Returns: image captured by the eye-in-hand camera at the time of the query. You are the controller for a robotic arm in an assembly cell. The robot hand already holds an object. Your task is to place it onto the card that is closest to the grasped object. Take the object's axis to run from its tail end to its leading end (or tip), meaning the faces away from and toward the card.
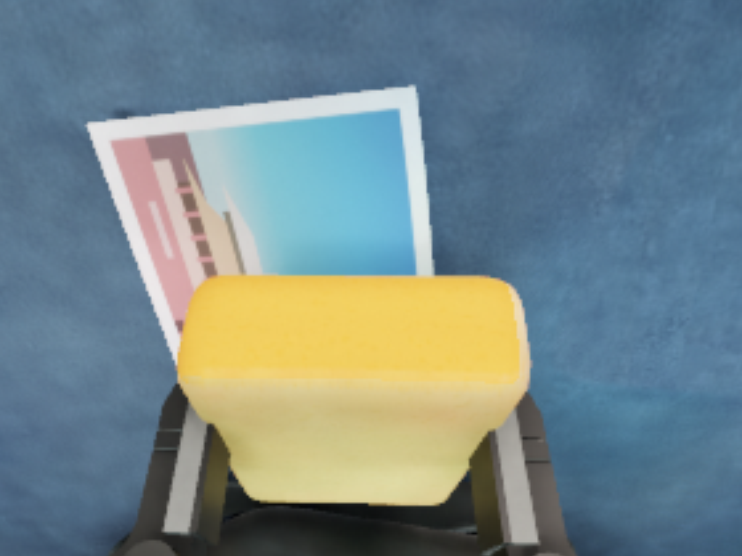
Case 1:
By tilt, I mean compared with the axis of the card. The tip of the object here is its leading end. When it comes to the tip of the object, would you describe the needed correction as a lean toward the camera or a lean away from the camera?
Away
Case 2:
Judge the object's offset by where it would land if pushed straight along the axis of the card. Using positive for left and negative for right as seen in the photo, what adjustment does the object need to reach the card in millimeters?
+19 mm
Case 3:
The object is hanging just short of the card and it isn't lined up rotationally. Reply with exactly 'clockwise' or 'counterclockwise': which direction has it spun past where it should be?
clockwise
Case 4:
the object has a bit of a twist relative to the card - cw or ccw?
cw
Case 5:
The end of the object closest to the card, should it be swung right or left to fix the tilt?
It should be swung right.
